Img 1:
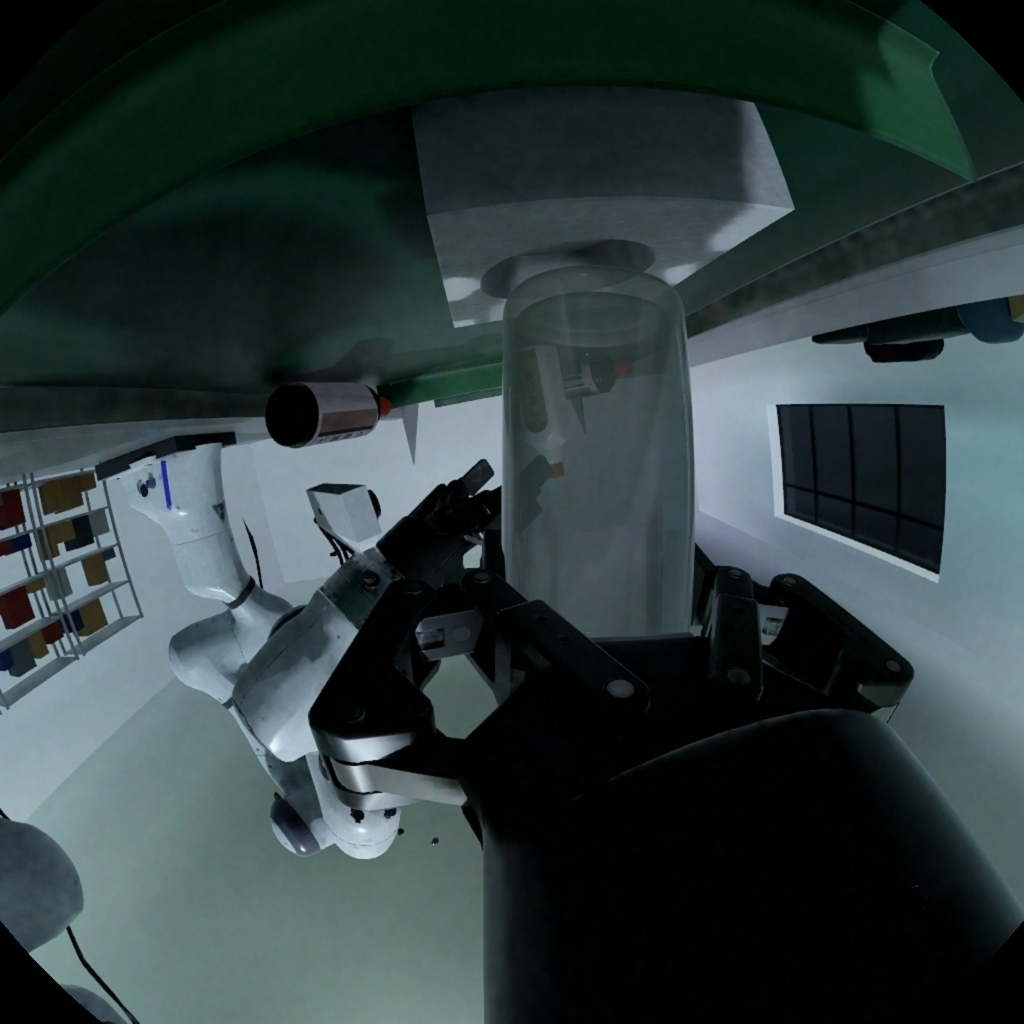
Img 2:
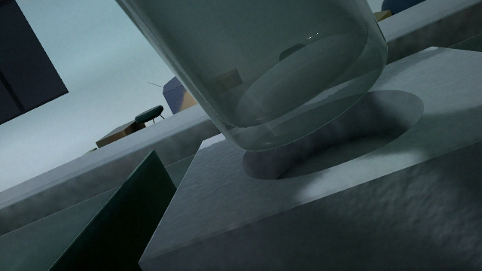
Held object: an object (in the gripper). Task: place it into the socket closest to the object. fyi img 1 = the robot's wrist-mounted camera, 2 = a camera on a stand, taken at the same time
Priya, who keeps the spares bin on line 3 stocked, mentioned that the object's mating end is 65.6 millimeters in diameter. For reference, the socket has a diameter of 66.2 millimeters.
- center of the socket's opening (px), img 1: (567,273)
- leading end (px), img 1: (592,305)
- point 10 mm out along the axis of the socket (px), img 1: (573,297)
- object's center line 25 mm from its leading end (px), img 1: (595,368)
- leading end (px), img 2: (302,93)
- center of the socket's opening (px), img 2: (323,129)
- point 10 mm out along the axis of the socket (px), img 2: (314,104)
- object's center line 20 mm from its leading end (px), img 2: (274,49)
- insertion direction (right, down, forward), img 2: [0.41, 0.88, 0.25]
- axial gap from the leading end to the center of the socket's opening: 14.4 mm
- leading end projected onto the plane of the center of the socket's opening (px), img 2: (316,126)
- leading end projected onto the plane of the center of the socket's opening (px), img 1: (584,269)
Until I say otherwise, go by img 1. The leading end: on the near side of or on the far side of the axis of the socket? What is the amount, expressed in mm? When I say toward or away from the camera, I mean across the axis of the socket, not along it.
0.3 mm to the near side
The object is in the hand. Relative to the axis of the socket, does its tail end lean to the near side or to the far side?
near side
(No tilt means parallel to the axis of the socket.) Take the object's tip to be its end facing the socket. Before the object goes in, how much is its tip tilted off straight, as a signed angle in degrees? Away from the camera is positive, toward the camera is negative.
+13.0°
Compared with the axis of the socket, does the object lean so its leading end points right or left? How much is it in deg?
7.4 degrees right
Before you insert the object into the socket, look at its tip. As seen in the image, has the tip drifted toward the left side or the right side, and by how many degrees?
The right side, 7.4 degrees
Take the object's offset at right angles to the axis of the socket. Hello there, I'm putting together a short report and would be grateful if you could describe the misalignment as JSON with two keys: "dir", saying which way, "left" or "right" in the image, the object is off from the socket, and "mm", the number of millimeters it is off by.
{"dir": "right", "mm": 6.4}
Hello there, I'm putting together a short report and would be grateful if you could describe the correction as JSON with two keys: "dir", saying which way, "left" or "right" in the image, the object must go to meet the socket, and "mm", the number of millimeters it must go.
{"dir": "left", "mm": 6.4}
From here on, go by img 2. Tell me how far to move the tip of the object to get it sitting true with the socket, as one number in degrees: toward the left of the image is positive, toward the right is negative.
10.0°
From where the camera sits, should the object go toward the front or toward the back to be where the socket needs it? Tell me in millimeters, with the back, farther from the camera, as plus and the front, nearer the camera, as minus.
-6.0 mm
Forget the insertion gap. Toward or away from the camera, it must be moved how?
Toward the camera
